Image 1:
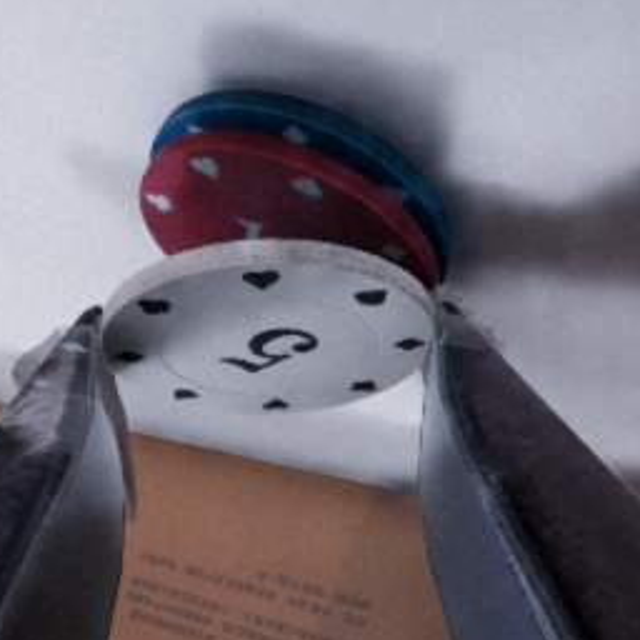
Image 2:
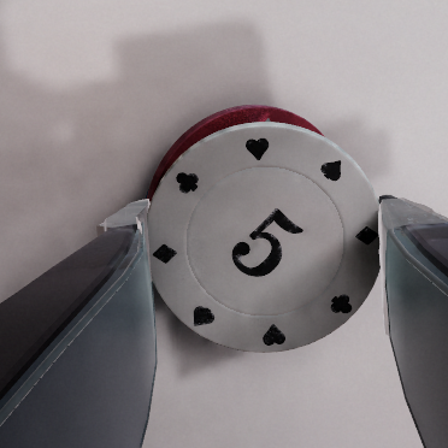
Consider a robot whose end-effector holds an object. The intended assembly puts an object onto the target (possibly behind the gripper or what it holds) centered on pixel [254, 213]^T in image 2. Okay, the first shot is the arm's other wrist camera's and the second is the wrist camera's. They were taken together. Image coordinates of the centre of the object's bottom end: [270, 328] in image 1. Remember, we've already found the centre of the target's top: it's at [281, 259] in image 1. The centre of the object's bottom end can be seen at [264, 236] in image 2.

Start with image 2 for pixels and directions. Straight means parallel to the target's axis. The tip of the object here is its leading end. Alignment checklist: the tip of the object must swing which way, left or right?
left

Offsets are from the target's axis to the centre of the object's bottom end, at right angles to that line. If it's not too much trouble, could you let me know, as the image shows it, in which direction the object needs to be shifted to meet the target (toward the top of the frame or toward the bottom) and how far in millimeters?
Toward the top of the frame, 0.8 mm

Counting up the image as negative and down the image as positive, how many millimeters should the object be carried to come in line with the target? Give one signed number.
-0.8 mm

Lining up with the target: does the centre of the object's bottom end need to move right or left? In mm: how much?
Right, 2.4 mm

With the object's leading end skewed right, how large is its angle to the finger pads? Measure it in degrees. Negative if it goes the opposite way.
0
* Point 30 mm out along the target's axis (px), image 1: [180, 475]
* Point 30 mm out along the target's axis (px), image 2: [341, 275]
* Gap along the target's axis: 9.8 mm
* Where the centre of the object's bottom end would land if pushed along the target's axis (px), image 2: [242, 218]
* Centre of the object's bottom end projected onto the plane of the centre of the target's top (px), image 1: [300, 263]
